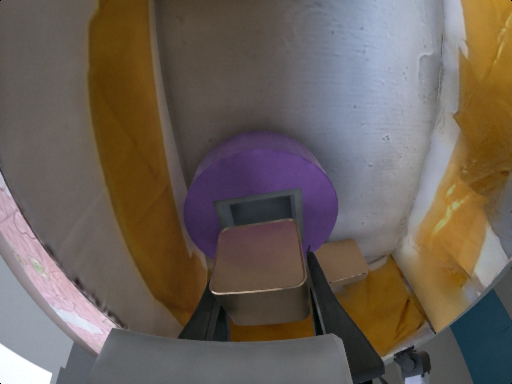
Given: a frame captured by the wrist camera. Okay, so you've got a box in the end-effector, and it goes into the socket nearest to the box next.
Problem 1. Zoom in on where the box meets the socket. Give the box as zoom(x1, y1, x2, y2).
zoom(130, 164, 350, 384)
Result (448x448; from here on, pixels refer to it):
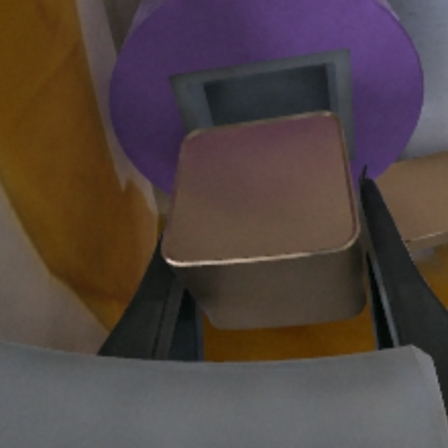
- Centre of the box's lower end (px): (272, 164)
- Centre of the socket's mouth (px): (269, 122)
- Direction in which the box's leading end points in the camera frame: [0.02, -0.56, 0.83]
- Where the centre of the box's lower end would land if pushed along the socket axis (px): (269, 131)
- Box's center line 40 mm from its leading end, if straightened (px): (282, 274)

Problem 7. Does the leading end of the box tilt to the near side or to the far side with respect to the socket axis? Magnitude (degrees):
Near side, 1 degree

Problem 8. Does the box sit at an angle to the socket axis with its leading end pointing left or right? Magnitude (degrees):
Right, 4 degrees

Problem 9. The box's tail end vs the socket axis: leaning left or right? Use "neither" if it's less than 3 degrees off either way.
Left

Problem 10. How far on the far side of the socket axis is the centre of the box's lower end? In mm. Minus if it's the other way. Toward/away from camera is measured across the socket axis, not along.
4.0

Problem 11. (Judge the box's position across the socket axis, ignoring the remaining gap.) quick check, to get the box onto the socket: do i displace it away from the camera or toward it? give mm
toward the camera, 4.0 mm

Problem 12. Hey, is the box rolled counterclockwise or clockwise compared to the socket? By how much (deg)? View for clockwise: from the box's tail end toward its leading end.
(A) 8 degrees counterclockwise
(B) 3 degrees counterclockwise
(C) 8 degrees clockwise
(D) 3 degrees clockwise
B

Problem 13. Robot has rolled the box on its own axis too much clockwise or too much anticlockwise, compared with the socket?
anticlockwise

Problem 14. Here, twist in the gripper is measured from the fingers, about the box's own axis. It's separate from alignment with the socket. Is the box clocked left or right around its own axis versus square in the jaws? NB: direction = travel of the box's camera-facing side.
Left
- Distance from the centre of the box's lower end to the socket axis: 4.0 mm
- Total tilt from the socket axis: 4 degrees
